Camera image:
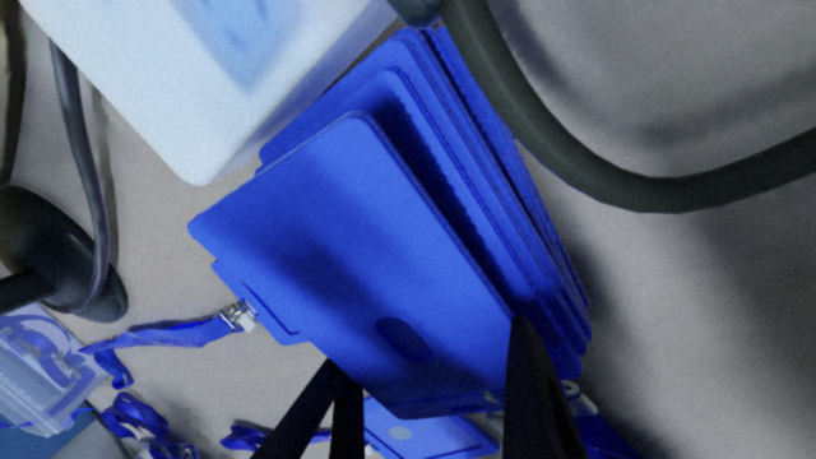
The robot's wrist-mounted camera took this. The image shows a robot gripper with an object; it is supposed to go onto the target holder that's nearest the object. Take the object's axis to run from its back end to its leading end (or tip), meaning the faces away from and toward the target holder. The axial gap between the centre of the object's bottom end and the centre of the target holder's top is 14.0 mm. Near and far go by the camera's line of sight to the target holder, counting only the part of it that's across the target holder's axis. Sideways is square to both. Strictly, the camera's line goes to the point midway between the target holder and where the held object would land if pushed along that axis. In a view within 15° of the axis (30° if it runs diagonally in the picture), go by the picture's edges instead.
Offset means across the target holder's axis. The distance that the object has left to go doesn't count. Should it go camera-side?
Yes.

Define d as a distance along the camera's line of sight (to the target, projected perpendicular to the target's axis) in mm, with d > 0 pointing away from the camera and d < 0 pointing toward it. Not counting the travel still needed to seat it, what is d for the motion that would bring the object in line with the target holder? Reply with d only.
-3.9

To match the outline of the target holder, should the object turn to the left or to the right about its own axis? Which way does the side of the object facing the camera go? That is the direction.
Left

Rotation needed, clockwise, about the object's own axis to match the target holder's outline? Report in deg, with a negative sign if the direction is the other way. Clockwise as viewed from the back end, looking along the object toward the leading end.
-3

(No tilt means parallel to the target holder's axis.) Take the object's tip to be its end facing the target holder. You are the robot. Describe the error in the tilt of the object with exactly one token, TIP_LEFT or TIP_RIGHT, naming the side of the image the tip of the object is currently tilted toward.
TIP_LEFT

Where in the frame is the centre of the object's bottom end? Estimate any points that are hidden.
(389, 309)

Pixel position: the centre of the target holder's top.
(409, 272)

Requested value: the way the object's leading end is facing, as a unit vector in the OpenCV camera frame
[0.22, -0.61, 0.76]

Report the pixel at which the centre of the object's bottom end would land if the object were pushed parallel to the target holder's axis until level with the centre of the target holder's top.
(407, 280)

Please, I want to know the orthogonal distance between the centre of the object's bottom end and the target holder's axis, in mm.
3.9 mm
